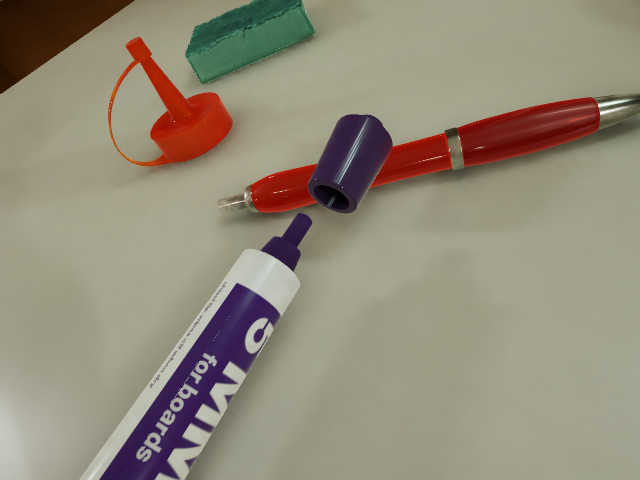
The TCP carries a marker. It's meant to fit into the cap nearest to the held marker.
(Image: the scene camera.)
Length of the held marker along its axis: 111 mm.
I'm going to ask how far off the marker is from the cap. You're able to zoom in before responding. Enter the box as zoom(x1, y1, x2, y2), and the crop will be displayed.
zoom(220, 150, 390, 320)
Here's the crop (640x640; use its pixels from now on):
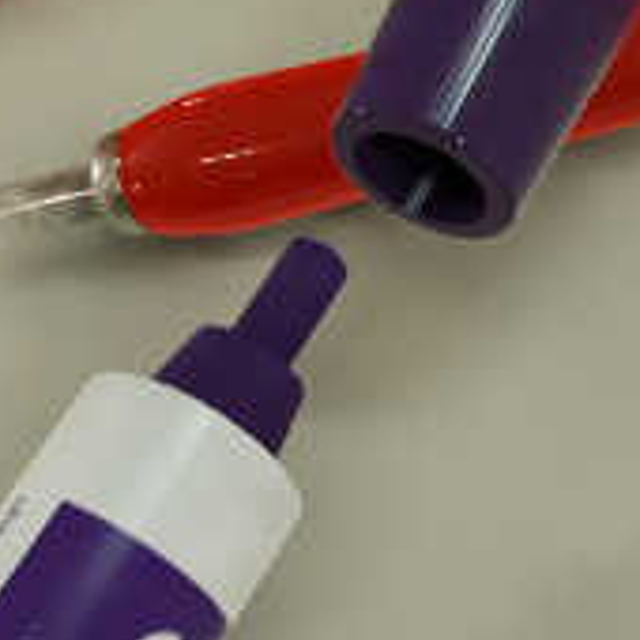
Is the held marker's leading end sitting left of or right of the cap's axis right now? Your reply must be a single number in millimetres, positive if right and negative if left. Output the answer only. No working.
-3.6
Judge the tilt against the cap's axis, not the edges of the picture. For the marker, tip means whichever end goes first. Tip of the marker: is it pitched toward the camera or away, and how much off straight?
Away, 4.5°
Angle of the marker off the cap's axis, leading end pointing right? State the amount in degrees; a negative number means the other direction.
3.6
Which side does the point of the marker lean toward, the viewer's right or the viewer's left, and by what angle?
The viewer's right, 3.6°
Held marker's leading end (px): [331, 240]
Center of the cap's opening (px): [419, 179]
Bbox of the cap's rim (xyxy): [353, 131, 487, 224]
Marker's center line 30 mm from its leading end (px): [107, 580]
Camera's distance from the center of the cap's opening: 11.2 cm
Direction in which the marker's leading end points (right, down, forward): [0.47, -0.77, 0.43]
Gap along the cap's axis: 7.8 mm
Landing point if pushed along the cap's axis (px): [377, 158]
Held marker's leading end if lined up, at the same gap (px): [374, 262]
